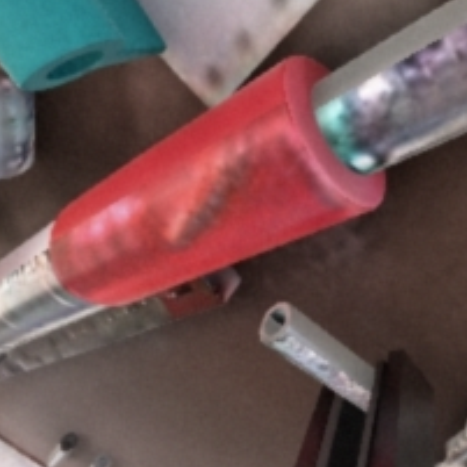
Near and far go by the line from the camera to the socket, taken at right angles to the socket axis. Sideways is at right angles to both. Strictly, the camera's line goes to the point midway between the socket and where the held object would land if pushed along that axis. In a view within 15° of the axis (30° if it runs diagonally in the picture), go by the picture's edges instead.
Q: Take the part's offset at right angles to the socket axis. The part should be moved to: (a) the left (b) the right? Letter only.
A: a

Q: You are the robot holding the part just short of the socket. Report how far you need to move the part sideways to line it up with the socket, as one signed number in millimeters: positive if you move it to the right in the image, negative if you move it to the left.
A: -2 mm

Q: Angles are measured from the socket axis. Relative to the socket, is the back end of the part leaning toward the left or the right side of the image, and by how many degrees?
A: Toward the right side, 14 degrees

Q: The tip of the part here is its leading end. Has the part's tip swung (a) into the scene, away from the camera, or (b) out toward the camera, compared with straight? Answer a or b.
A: b
